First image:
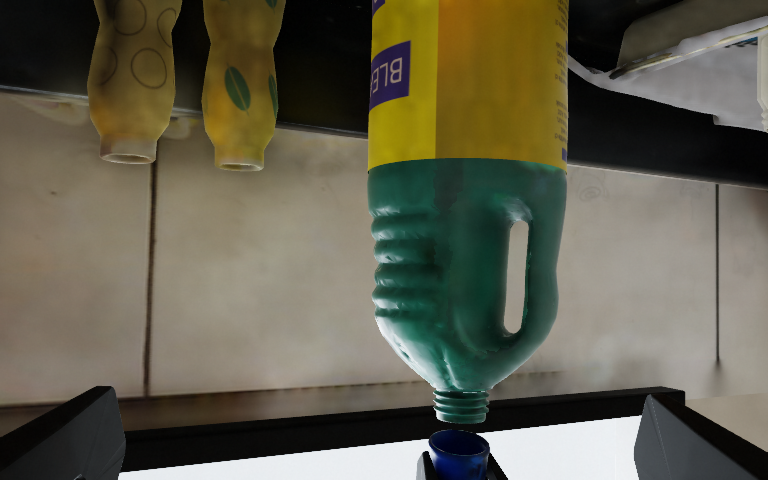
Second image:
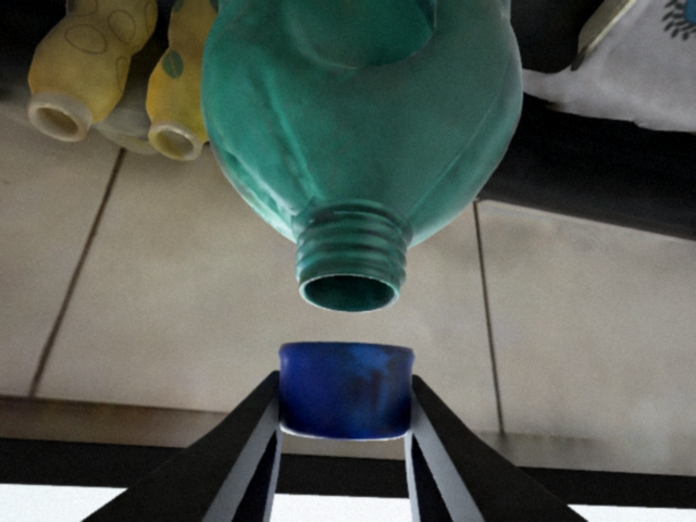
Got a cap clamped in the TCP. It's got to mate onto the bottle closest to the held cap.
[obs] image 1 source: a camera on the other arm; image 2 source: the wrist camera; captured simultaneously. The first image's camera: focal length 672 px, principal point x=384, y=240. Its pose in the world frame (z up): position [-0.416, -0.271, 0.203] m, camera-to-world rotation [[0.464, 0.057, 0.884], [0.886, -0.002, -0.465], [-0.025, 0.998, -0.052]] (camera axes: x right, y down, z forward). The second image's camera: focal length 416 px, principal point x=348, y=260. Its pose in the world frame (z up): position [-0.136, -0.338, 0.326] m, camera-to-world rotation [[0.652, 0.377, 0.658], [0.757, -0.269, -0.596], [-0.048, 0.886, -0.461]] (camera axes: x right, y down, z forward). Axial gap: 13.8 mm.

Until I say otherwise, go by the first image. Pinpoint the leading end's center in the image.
x=459, y=442
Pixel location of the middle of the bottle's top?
x=460, y=418
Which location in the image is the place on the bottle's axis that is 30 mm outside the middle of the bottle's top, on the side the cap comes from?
x=459, y=473
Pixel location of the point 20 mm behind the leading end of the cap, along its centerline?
x=456, y=475
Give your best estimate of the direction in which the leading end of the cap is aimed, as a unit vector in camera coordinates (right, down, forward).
[0.06, -0.99, -0.14]
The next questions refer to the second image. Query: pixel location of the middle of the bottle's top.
x=349, y=295
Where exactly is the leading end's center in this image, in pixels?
x=347, y=348
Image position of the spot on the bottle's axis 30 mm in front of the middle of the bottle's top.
x=343, y=412
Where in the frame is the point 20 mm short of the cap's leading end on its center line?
x=344, y=430
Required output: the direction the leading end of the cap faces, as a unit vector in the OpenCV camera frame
[0.04, -0.96, 0.28]
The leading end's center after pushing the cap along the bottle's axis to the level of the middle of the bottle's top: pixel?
x=349, y=298
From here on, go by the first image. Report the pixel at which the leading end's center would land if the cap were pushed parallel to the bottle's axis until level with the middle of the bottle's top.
x=459, y=417
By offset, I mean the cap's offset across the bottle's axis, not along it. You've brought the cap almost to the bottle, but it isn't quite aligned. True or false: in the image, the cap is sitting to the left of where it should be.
True
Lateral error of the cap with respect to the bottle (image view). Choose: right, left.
Left
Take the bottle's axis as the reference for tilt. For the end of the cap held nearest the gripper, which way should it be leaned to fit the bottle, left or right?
right
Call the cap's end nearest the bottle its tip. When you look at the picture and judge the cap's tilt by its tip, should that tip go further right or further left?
The tip should go further left.
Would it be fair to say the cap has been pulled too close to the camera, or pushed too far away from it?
pushed
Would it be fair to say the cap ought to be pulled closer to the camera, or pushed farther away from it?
pulled
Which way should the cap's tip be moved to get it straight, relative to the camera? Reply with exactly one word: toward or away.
away
